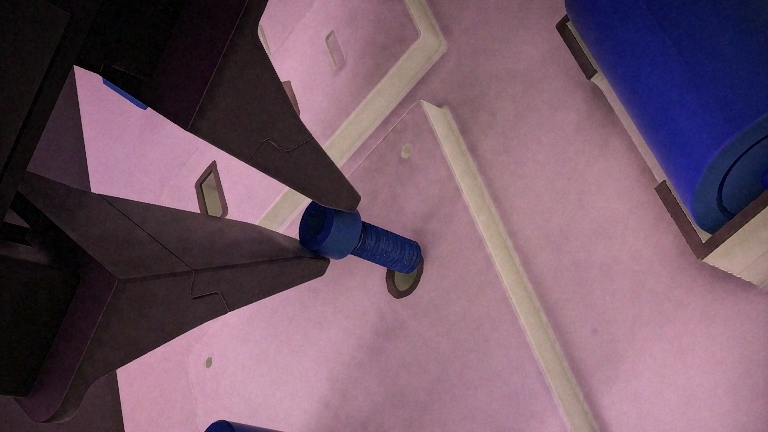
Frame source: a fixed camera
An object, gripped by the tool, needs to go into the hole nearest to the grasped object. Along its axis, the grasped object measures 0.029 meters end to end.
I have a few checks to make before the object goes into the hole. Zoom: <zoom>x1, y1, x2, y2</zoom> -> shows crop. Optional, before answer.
<zoom>290, 140, 470, 320</zoom>
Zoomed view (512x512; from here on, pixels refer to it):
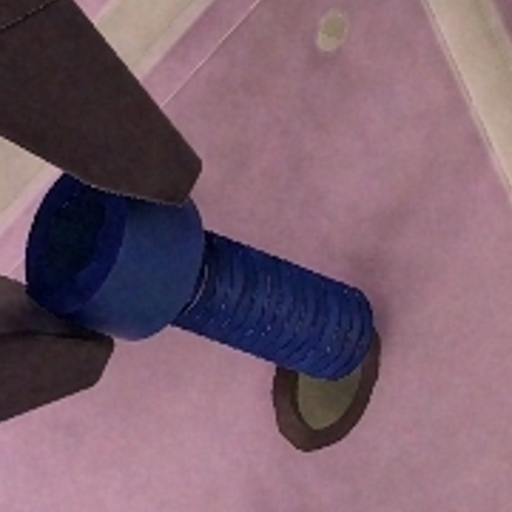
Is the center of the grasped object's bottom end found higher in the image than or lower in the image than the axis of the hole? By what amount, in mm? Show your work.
Leading end at (339, 334), hole at (324, 377)
Gap along the axis ≈ 1.0 mm
Pushed straight in, it lands at (348, 337)
Its miss has a component of 45.3 px up in the image
Scale that way ≈ 12.03 px/mm
Offset = 45.3 / 12.03 = 3.8 mm
So: Higher, 3.8 mm
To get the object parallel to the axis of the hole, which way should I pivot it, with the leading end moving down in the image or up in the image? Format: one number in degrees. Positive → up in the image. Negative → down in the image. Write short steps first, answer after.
Leading end at (339, 334)
20 mm back along its center line: (155, 270)
If it were straight, that would be at (155, 271)
The difference has a component of 0.8 px up in the image
At about 12.68 px/mm, that's 0.8 / 12.68 = 0.1 mm
Its back end leans asin(0.1 / 20) = 0° that way
So: 0
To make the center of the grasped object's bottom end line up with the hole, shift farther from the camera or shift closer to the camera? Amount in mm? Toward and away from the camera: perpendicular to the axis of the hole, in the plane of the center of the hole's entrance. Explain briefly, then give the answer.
Leading end at (339, 334), hole at (324, 377)
Gap along the axis ≈ 1.0 mm
Pushed straight in, it lands at (348, 337)
Its miss has a component of 9.5 px closer to the camera
Scale that way ≈ 7.75 px/mm
Offset = 9.5 / 7.75 = 1.2 mm
So: Farther, 1.2 mm
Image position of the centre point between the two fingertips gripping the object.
(119, 270)
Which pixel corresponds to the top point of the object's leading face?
(355, 286)
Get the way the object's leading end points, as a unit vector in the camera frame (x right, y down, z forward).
[0.74, 0.28, 0.61]
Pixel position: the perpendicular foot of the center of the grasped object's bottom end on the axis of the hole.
(316, 374)
